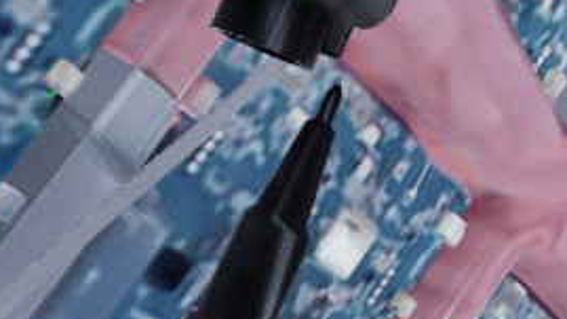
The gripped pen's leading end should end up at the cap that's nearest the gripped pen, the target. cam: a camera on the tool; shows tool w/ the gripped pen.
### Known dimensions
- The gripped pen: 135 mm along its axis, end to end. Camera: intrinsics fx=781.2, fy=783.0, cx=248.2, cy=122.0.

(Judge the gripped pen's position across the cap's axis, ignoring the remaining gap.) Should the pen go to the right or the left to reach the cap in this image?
The left
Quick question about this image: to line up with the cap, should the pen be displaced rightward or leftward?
It should be displaced leftward.
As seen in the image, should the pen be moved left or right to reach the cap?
Left
